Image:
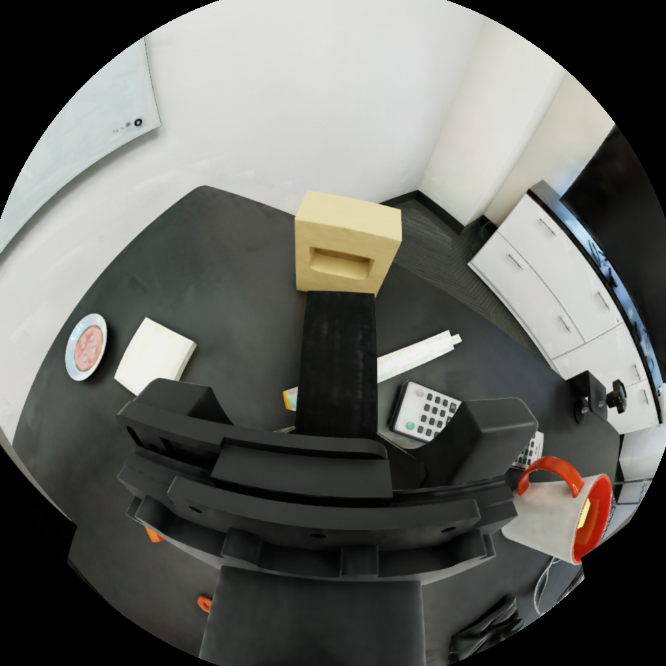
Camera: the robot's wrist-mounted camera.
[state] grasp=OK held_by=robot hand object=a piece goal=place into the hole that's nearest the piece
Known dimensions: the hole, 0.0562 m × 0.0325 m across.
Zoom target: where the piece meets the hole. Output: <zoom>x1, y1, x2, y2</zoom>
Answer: <zoom>220, 180, 510, 470</zoom>
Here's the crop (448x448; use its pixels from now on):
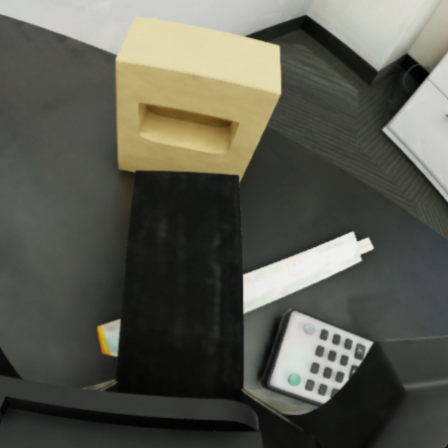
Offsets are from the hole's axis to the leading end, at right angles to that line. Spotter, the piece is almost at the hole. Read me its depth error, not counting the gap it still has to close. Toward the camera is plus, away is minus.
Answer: -6.6 mm
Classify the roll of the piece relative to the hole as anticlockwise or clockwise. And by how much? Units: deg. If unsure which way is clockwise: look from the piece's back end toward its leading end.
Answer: 7° anticlockwise
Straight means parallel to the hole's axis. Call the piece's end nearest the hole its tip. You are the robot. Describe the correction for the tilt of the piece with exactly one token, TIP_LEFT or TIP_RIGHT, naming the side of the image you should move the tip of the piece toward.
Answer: TIP_RIGHT
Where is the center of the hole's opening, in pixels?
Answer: [185, 130]
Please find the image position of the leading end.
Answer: [186, 186]
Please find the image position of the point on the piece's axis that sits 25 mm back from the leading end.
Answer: [185, 227]
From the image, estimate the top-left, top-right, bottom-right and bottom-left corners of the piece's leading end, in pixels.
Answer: [135, 169], [239, 173], [232, 202], [140, 198]
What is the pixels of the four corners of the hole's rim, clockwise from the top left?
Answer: [138, 101], [240, 122], [227, 156], [137, 138]
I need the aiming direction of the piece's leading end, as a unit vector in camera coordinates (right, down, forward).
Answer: [0.05, -0.90, 0.43]
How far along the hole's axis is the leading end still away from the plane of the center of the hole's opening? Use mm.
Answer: 33.7 mm
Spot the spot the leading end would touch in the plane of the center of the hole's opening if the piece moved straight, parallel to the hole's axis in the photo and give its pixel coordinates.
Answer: [195, 139]
